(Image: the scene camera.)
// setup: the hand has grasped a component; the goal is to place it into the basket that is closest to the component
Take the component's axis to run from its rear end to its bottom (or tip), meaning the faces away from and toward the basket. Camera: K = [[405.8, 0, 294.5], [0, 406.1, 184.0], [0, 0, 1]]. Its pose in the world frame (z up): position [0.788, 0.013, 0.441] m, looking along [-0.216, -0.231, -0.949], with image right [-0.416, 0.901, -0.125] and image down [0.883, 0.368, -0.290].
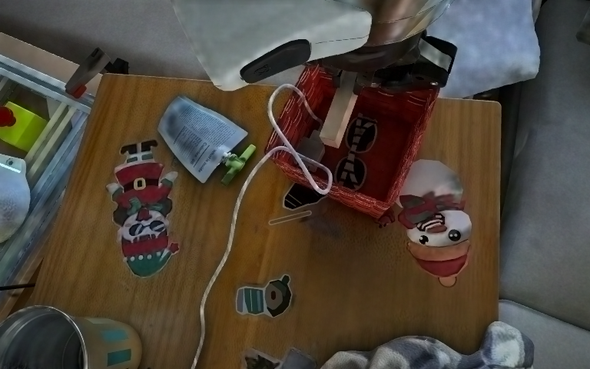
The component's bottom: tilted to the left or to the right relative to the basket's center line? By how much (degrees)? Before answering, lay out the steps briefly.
Bottom at (344, 109)
20 mm back along its center line: (342, 101)
If it were straight, that would be at (344, 98)
The difference has a component of 2.5 px to the left
At about 1.14 px/mm, that's 2.5 / 1.14 = 2.2 mm
Its rear end leans asin(2.2 / 20) = 6° that way, so its bottom points to the right
Final answer: 6° right

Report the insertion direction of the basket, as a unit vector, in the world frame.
[0.00, 0.00, -1.00]

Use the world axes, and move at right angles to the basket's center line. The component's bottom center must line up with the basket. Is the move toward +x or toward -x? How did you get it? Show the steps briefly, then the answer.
Move to the right ≈ 5.9 mm, along [-0.39, 0.92, 0.00]
Move further from the camera ≈ -6.9 mm, along [-0.92, -0.39, 0.00]
x: 5.9 × -0.39 + -6.9 × -0.92 = 4.0 mm
Final answer: +x

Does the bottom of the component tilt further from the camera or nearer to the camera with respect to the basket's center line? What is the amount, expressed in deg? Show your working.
Bottom at (344, 109)
20 mm back along its center line: (342, 101)
If it were straight, that would be at (344, 98)
The difference has a component of 2.4 px nearer to the camera
At about 1.02 px/mm, that's 2.4 / 1.02 = 2.4 mm
Its rear end leans asin(2.4 / 20) = 7° that way, so its bottom points further from the camera
Final answer: 7° further

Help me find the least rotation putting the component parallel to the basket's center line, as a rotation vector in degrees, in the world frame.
[-3, -9, 0]

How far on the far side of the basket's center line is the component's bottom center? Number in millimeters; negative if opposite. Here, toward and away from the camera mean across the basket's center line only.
+6.9

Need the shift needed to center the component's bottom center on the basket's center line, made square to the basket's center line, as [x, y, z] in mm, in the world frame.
[4.0, 8.1, 0.0]

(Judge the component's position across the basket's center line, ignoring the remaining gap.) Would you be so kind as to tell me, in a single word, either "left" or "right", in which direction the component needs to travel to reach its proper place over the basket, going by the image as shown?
right

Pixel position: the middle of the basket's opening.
(351, 123)

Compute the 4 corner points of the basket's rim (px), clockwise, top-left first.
(317, 51), (438, 89), (390, 206), (264, 156)

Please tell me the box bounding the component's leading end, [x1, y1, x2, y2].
[323, 70, 366, 148]

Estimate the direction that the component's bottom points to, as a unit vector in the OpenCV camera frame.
[0.23, 0.17, 0.96]

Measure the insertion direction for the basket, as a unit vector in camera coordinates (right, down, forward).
[0.12, 0.29, 0.95]

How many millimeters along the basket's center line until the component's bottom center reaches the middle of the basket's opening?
16.2 mm

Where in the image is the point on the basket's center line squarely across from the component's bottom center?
(351, 115)

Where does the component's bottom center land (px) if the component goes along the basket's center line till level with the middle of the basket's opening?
(345, 116)

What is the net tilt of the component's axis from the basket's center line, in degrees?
9

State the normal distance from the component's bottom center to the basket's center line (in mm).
9.1
